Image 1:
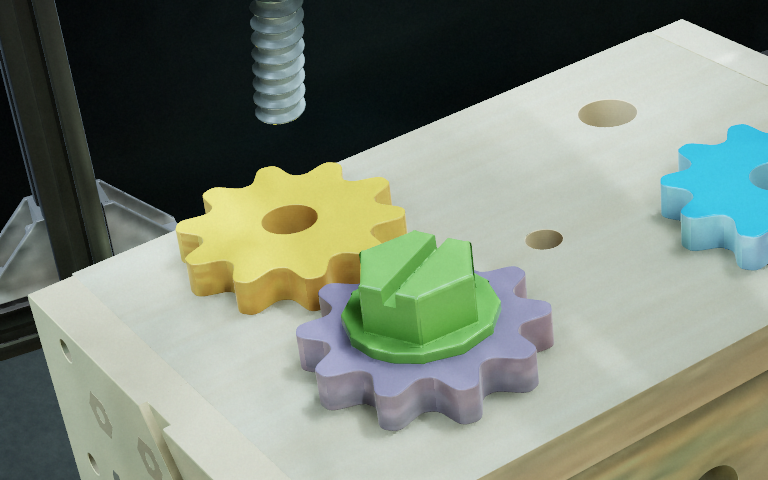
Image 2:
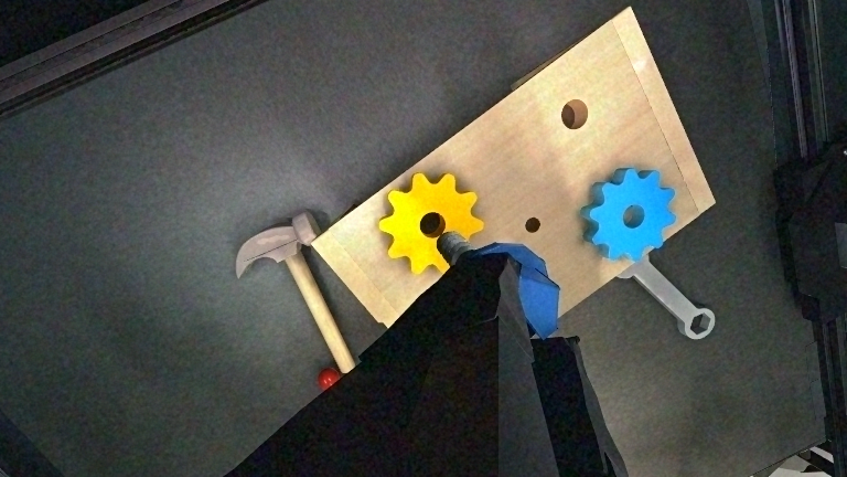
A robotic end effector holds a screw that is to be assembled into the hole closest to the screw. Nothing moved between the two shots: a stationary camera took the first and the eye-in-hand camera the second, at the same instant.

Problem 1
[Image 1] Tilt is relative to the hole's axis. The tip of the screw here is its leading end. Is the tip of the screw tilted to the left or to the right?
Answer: The tip is tilted to the left.

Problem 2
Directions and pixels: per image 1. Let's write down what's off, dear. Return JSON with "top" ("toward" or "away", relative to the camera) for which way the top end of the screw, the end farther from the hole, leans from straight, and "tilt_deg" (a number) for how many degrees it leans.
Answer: {"top": "toward", "tilt_deg": 10}

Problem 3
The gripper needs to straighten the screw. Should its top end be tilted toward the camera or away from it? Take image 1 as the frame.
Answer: away

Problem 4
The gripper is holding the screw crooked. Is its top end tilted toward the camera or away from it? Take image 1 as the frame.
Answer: toward

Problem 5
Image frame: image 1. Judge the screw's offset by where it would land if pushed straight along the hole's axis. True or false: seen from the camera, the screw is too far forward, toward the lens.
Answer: True

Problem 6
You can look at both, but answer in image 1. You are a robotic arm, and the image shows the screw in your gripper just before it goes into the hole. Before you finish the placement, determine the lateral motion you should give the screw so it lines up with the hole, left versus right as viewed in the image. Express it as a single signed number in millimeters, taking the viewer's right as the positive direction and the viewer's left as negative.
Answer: -1.4 mm
